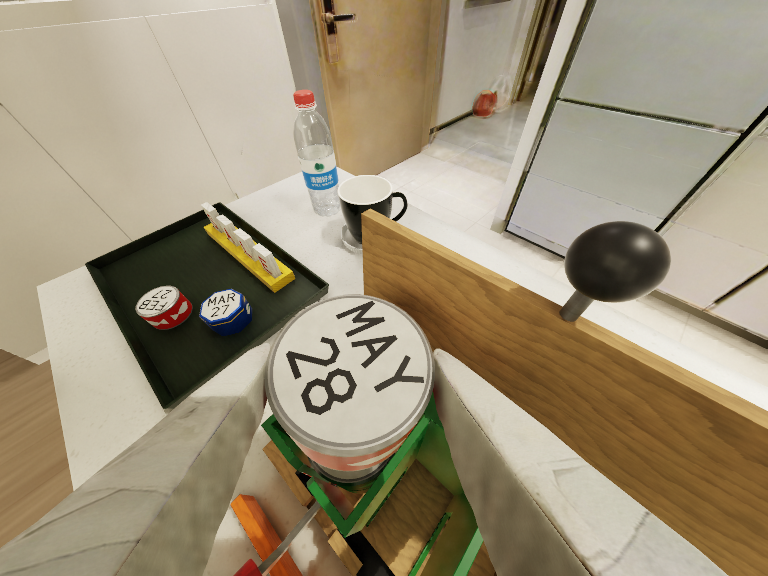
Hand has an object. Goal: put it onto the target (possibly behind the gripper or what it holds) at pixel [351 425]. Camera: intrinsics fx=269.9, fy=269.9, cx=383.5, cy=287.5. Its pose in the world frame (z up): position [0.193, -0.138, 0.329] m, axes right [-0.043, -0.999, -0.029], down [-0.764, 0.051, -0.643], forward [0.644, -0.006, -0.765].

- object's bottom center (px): [353, 395]
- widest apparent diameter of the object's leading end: 135 px
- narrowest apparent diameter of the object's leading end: 127 px
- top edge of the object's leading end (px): [357, 338]
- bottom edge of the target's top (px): [347, 485]
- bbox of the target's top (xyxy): [303, 378, 399, 484]
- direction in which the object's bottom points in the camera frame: [-0.08, 0.64, 0.76]
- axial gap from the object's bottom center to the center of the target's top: 46.8 mm
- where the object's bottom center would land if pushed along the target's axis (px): [362, 423]
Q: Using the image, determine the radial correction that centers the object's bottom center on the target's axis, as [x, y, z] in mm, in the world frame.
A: [-0.6, 6.2, 0.0]
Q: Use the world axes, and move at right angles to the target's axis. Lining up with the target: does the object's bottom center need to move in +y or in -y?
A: +y
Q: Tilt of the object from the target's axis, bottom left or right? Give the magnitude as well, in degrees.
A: left, 6°
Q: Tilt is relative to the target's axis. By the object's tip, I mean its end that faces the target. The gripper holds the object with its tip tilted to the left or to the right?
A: The tip is tilted to the left.
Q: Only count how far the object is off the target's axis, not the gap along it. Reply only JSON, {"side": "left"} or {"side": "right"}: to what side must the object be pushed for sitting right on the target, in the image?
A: {"side": "left"}
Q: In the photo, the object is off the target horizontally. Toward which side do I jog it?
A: The left side
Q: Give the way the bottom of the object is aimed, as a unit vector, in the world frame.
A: [0.01, 0.11, -0.99]
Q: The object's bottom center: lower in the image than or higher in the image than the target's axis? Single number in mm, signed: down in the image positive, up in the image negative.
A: -0.9
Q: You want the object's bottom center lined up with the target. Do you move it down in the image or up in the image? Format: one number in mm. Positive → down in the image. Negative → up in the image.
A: 0.9
